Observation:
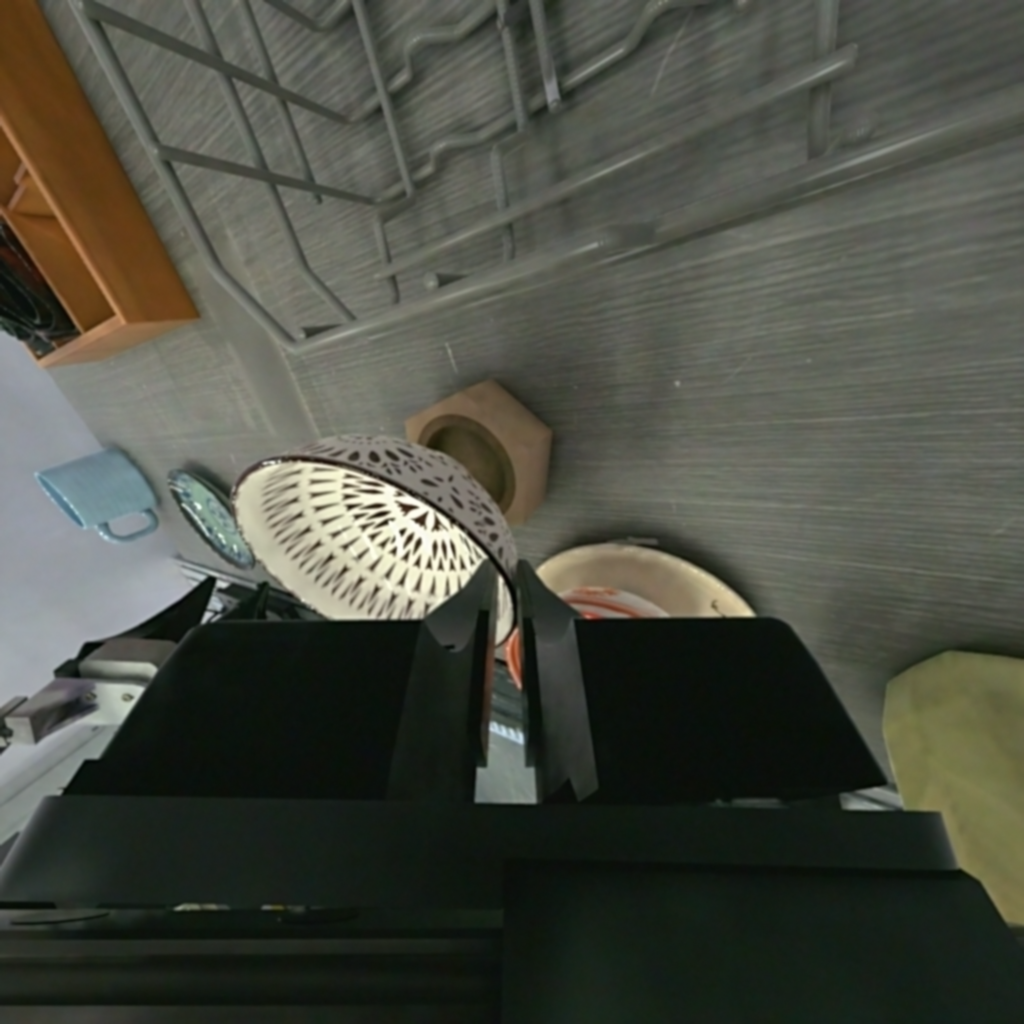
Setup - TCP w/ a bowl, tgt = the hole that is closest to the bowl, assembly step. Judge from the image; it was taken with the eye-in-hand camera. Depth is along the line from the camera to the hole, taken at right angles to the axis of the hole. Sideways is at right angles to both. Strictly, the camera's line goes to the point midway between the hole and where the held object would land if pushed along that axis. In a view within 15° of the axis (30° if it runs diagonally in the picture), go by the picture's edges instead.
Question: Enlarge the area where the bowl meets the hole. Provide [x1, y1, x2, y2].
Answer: [260, 330, 530, 600]
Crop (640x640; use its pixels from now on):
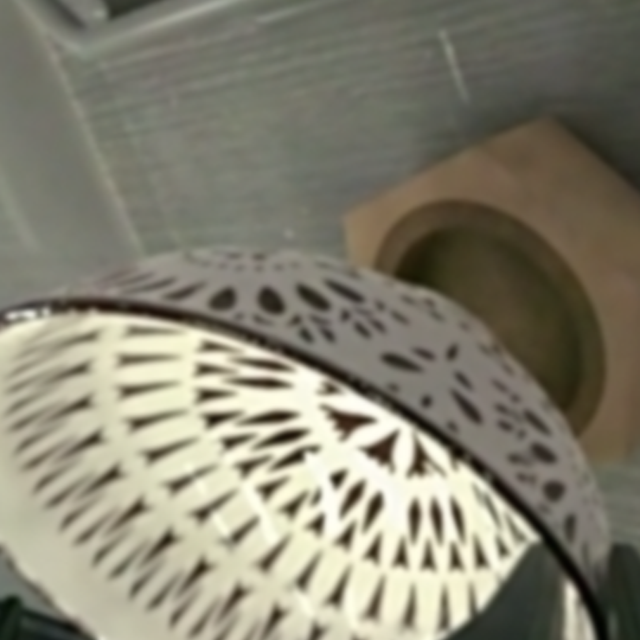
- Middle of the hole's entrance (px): [482, 337]
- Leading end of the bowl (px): [417, 374]
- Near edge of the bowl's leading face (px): [486, 322]
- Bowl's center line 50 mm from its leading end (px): [302, 550]
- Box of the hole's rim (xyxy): [390, 226, 582, 437]
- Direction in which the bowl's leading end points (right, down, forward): [0.25, -0.66, 0.71]
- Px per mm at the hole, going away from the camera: 3.0
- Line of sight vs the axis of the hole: 43°
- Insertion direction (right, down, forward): [0.45, -0.48, 0.75]
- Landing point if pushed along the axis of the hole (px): [484, 326]
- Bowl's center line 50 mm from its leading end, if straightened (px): [239, 501]
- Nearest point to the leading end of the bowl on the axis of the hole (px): [415, 385]
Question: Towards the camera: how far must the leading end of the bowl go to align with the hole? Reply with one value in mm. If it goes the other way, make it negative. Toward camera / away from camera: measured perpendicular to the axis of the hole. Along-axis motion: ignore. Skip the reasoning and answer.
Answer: -3
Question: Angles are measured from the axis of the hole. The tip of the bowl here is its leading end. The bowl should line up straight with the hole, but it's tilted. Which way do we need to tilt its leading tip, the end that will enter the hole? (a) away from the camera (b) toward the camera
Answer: b
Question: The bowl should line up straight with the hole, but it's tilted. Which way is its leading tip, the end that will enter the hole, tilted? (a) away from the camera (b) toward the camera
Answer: a
